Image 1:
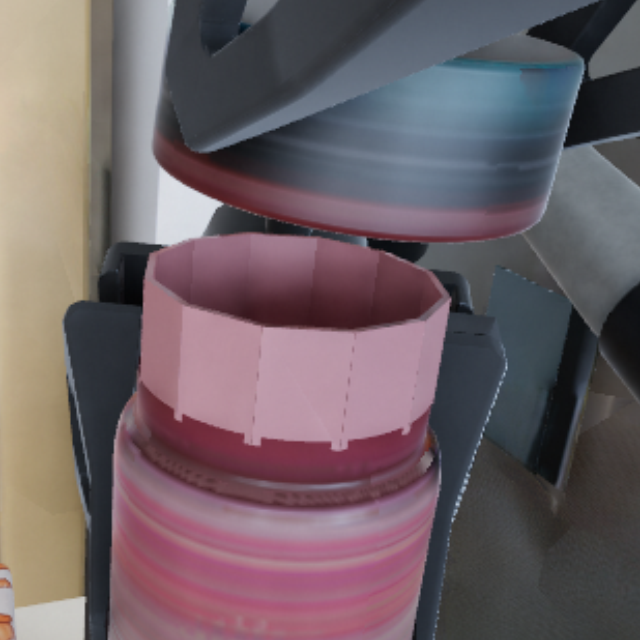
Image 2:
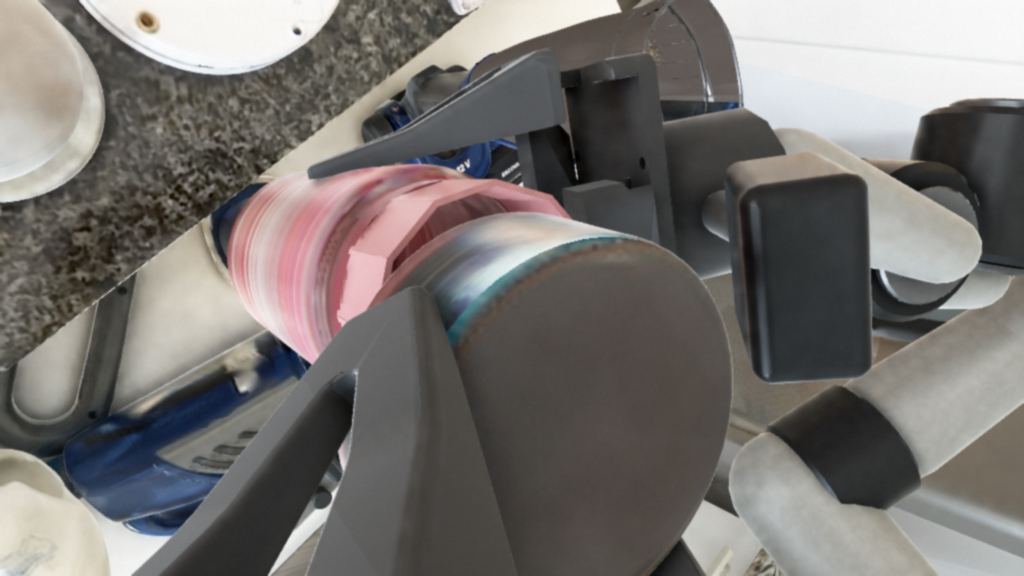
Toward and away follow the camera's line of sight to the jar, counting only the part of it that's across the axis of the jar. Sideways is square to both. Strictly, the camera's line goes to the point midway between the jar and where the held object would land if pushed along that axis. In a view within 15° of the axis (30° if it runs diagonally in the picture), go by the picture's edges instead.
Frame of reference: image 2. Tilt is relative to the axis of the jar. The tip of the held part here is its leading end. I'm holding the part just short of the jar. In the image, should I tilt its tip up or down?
Down
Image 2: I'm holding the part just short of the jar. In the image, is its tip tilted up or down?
Up
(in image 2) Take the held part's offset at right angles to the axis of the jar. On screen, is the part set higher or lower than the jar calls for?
lower
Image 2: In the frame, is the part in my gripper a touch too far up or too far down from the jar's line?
down
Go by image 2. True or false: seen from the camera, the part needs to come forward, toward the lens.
False
